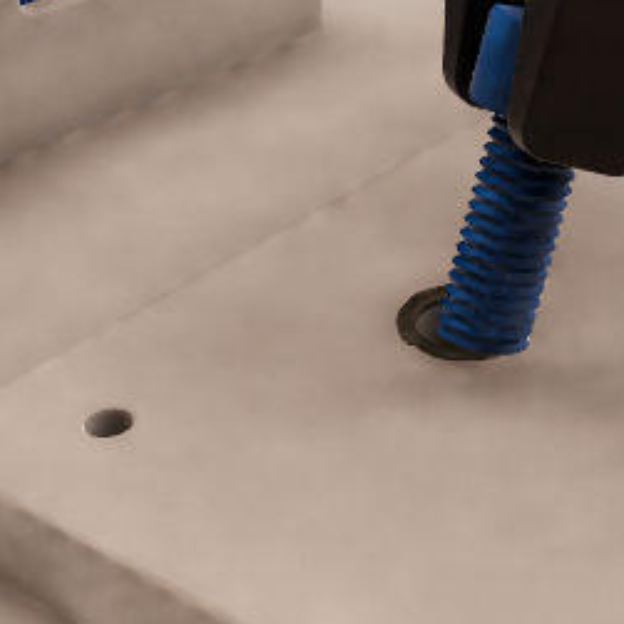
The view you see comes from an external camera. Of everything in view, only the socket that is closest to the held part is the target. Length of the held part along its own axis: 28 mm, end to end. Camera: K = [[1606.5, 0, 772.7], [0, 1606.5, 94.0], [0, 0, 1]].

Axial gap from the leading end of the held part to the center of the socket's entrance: 0.41 cm
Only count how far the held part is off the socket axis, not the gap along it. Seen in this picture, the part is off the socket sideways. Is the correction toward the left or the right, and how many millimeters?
Toward the left, 1.5 mm
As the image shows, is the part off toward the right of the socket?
Yes
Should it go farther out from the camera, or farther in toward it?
Farther out from the camera, 8.5 mm.
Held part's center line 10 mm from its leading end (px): (510, 227)
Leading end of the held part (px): (481, 336)
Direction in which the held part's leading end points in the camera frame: [-0.27, 0.95, 0.13]
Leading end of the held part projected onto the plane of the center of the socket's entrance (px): (479, 375)
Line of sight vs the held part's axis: 72°
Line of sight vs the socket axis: 56°
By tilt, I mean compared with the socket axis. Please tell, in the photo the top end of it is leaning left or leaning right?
right
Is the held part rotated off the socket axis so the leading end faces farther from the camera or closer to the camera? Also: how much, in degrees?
16° closer
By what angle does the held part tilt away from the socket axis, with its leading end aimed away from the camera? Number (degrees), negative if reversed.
-16
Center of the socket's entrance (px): (465, 320)
